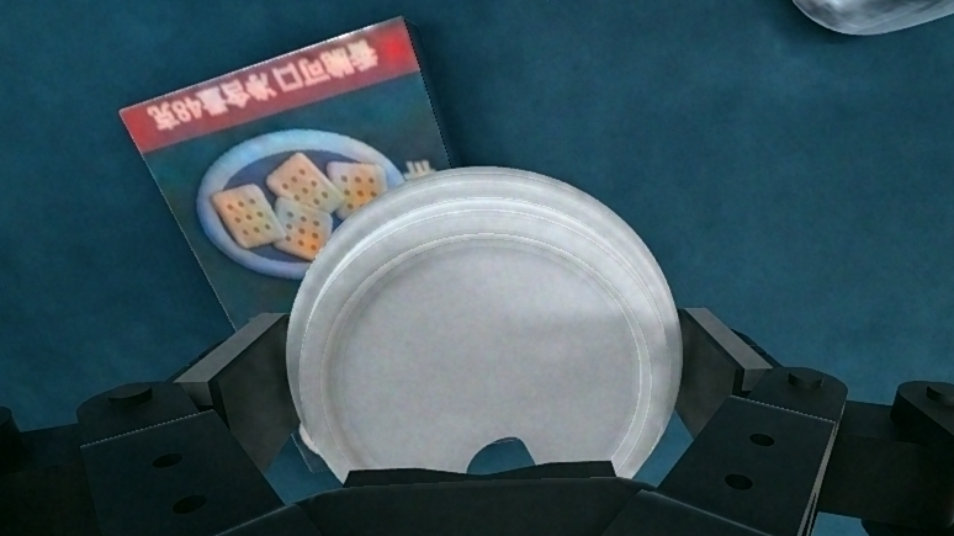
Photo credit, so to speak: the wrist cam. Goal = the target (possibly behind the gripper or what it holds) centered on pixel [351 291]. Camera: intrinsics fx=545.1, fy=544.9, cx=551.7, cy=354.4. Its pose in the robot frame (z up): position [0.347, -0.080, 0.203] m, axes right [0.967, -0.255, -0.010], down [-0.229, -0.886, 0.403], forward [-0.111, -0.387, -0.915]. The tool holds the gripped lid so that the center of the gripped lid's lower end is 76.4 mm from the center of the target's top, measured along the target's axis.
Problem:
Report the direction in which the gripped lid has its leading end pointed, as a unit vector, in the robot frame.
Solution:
[-0.10, 0.00, -0.99]
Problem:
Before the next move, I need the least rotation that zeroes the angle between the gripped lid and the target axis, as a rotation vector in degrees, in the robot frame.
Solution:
[0, -6, 0]
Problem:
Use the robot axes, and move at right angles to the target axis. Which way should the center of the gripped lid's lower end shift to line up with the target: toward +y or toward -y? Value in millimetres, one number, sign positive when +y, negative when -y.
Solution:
+8
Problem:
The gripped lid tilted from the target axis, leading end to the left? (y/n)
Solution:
yes
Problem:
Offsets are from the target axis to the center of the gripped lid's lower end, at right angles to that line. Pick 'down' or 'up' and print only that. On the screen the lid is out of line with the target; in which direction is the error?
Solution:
up
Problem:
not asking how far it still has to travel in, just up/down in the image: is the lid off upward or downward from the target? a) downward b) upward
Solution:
b
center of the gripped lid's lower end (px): [491, 367]
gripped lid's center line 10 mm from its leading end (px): [491, 387]
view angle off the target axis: 27°
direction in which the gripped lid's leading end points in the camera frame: [-0.09, -0.38, 0.92]
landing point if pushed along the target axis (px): [516, 273]
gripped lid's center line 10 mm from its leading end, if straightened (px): [486, 388]
